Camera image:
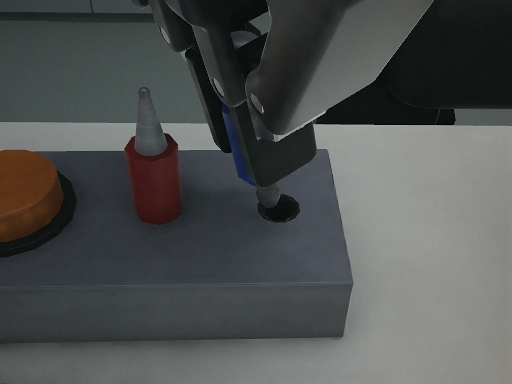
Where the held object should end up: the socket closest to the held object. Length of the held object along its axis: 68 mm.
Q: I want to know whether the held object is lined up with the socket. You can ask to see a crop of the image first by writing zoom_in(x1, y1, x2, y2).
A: zoom_in(210, 170, 310, 270)
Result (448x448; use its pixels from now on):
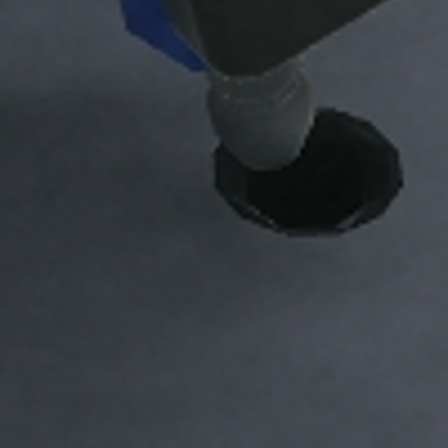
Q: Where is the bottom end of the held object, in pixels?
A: (269, 147)
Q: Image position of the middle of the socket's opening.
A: (307, 169)
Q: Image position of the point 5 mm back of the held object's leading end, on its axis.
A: (260, 105)
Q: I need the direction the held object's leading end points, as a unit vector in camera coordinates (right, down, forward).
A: [0.15, 0.65, 0.74]
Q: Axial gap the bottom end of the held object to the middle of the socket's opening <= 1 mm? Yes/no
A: No
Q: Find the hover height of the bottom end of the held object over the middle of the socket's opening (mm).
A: 7
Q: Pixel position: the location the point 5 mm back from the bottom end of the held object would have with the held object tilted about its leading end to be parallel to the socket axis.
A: (271, 99)
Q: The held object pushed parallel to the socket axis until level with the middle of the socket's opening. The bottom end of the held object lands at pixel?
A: (267, 210)
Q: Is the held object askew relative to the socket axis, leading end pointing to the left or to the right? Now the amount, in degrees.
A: 8.8° right
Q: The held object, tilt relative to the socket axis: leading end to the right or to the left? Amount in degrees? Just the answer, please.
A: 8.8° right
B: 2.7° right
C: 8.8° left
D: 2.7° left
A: A
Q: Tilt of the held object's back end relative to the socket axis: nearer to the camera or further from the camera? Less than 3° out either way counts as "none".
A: Nearer
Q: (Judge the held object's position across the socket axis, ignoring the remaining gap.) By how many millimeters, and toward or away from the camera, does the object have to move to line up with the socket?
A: 5 mm away from the camera.
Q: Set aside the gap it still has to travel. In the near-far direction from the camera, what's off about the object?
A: It's too near the camera.
